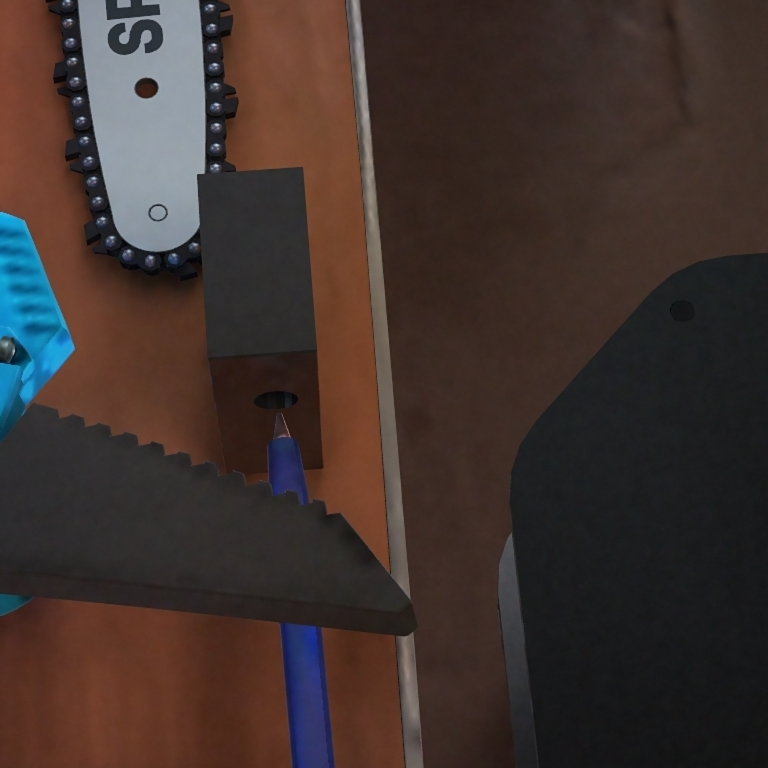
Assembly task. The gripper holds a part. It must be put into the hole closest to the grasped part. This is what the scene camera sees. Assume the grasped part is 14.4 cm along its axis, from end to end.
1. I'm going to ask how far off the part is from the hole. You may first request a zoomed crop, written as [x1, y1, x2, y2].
[200, 360, 350, 510]
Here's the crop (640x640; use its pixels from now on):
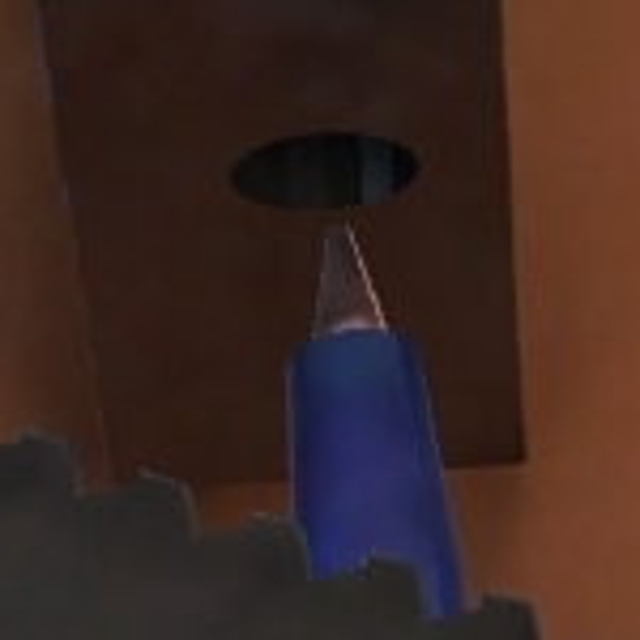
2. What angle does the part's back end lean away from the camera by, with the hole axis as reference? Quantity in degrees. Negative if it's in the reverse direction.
-5
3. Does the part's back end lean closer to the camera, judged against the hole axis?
yes
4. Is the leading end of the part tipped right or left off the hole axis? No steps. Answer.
left
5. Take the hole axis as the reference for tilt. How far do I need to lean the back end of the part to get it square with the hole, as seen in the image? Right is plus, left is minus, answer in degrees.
-3°
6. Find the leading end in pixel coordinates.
(338, 229)
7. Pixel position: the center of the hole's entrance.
(324, 171)
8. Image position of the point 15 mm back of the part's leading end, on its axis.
(368, 472)
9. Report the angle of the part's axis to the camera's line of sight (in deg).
62°
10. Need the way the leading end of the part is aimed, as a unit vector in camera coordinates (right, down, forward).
[-0.13, -0.87, 0.47]
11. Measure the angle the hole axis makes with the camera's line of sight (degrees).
67°
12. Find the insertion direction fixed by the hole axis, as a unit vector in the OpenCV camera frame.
[-0.08, -0.91, 0.40]
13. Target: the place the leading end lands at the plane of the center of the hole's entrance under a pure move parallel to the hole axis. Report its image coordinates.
(333, 170)
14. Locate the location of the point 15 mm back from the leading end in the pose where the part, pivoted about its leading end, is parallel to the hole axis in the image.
(355, 483)
